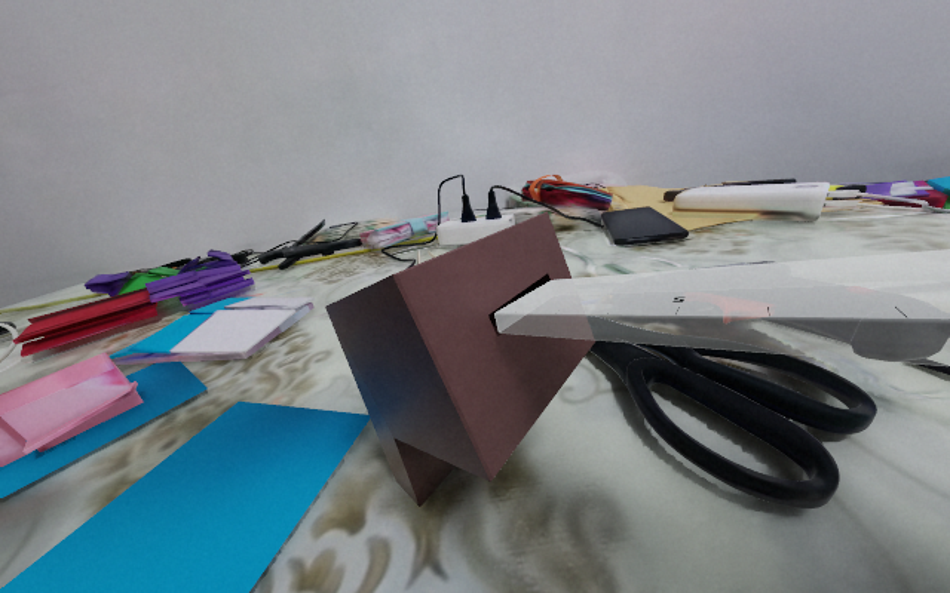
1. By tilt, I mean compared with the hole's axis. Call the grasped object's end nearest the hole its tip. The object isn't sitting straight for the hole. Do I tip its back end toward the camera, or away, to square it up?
Toward

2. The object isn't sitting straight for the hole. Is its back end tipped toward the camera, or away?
Away

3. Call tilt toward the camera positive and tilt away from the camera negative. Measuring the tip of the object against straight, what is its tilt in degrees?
+3.9°

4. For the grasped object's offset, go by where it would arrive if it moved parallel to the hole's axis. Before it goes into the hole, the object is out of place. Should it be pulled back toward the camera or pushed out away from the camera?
Pushed out

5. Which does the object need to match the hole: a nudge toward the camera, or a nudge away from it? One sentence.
It needs a nudge away from the camera.

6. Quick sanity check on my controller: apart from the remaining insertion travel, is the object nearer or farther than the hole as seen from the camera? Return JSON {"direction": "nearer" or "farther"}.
{"direction": "nearer"}

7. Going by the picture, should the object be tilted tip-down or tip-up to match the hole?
tip-down

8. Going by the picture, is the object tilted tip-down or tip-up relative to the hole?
tip-up

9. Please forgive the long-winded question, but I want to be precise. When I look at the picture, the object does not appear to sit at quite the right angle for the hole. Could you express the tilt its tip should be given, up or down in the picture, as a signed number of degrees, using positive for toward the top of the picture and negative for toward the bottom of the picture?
-7.6°

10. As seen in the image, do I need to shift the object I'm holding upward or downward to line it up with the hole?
upward

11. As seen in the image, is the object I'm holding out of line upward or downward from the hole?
downward

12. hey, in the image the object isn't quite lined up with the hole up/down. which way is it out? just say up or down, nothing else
down

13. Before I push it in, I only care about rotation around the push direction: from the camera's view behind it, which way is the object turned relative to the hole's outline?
Clockwise
